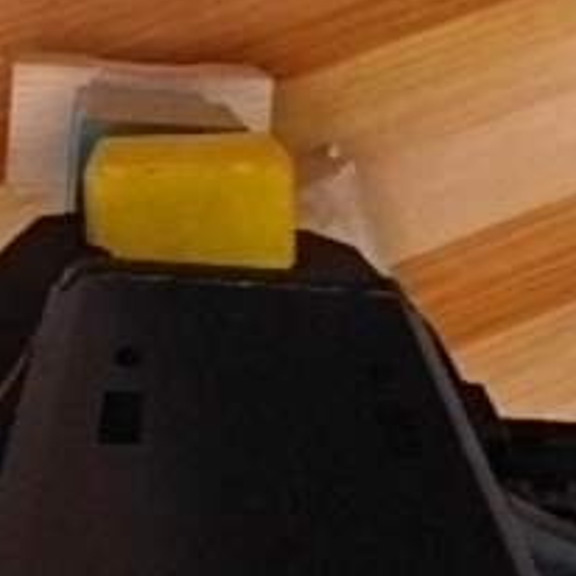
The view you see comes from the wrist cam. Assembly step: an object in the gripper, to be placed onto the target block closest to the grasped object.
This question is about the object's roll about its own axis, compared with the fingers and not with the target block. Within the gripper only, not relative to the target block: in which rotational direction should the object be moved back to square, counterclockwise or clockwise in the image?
Clockwise
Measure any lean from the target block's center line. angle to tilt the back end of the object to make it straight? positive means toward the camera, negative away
-3°
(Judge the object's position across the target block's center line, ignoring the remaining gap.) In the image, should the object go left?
Yes
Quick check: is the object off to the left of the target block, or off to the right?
It's off to the right.
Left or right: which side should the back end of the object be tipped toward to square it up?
Right
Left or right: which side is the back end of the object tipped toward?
Left
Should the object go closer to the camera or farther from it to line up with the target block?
Closer
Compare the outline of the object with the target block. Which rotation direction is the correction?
Clockwise
